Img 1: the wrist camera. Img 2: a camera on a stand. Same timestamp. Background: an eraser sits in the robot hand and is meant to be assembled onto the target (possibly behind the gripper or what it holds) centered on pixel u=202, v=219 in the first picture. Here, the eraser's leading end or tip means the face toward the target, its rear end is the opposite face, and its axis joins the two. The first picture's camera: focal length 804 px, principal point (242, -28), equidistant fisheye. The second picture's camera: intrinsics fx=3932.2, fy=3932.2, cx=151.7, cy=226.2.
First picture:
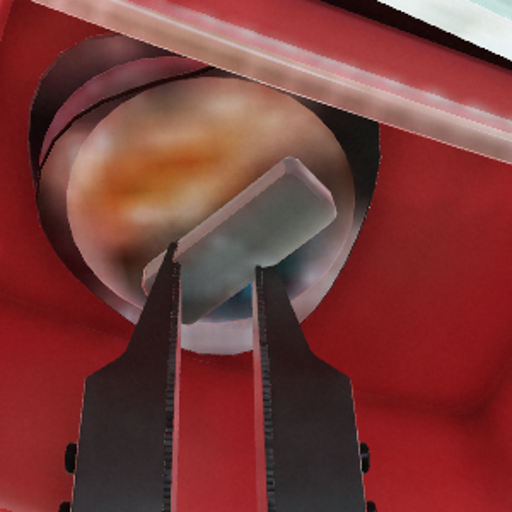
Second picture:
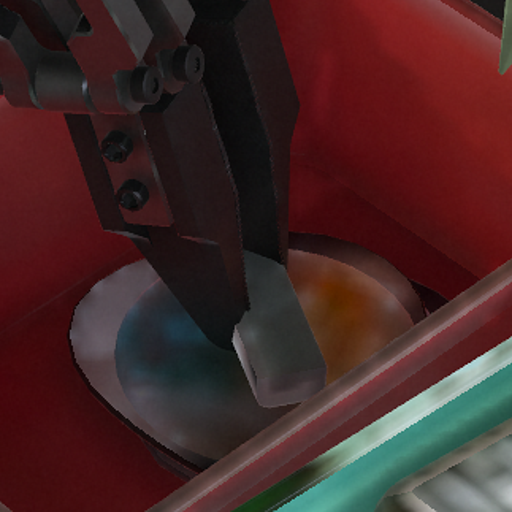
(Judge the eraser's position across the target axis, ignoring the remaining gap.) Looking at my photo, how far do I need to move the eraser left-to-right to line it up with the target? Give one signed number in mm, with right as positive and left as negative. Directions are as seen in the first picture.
-6.0 mm
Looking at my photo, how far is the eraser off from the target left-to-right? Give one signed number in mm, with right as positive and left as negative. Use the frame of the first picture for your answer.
+6.0 mm
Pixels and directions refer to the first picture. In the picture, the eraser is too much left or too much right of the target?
Too much right
